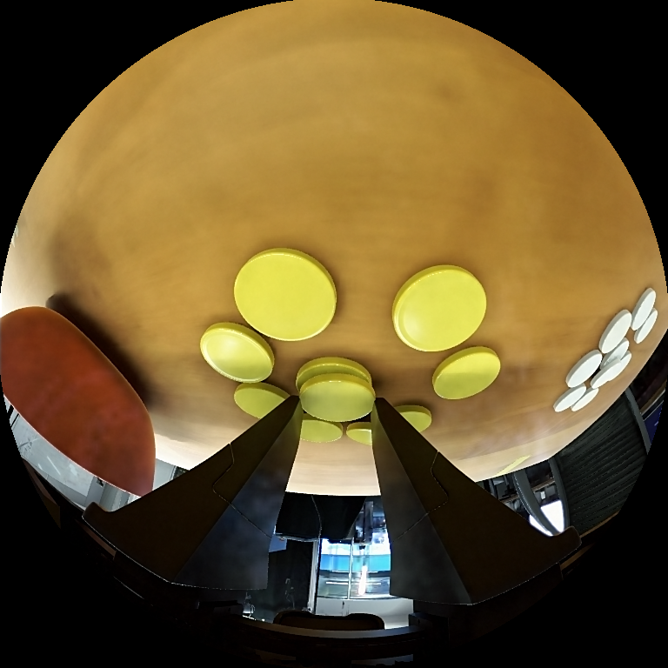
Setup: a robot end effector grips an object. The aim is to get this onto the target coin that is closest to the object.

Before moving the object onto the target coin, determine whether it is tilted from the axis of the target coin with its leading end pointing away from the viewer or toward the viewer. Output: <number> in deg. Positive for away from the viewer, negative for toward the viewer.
0.6

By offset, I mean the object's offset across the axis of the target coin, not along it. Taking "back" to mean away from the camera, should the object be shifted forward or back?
forward

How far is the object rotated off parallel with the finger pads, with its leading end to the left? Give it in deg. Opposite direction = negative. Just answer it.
0.1
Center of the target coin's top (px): (333, 389)
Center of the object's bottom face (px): (337, 396)
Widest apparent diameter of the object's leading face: 75 px
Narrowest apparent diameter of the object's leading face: 42 px
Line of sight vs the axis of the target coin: 55.1 degrees
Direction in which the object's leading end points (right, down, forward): [0.05, -0.65, 0.76]
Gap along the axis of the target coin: 1.1 mm
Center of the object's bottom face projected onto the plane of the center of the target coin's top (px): (337, 393)
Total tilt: 1.1 degrees
